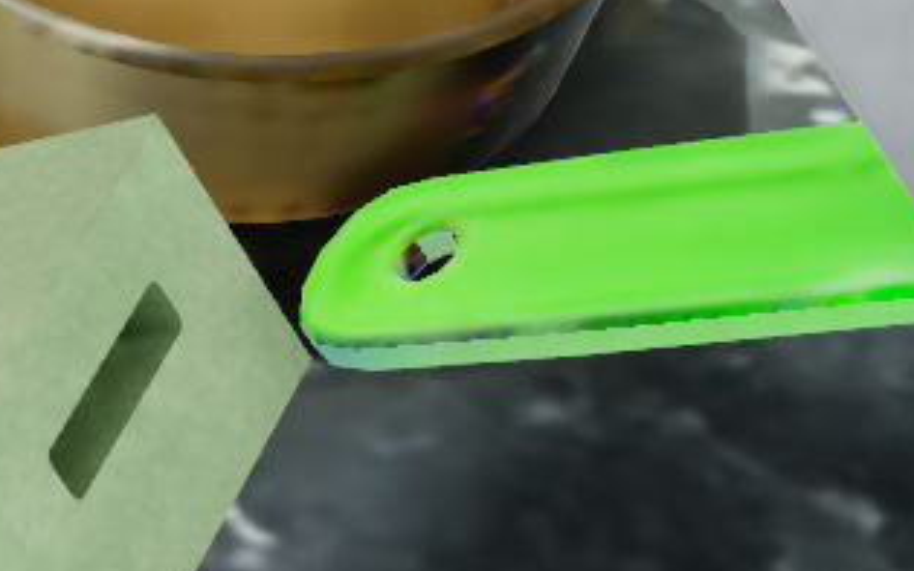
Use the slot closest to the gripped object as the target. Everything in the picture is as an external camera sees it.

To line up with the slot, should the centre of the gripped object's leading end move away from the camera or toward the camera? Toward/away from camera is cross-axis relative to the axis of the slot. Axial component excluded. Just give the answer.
toward
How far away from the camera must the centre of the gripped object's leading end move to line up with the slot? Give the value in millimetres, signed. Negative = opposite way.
-12.4
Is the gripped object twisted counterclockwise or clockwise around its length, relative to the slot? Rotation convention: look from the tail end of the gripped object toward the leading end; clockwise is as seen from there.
counterclockwise
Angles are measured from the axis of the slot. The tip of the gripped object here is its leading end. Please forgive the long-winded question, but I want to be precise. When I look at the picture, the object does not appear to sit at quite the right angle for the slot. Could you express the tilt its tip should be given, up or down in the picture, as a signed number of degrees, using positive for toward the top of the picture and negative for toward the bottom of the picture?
-3°
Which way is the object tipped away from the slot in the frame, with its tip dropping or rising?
rising
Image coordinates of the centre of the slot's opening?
(117, 388)
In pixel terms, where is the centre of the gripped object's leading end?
(316, 283)
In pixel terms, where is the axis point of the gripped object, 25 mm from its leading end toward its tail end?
(579, 254)
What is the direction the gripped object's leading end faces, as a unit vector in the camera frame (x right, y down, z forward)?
[-0.78, 0.12, 0.62]
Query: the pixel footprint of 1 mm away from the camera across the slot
7.5
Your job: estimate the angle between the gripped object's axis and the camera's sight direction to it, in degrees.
56
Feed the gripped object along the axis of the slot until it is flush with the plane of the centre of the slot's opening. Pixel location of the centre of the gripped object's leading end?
(194, 305)
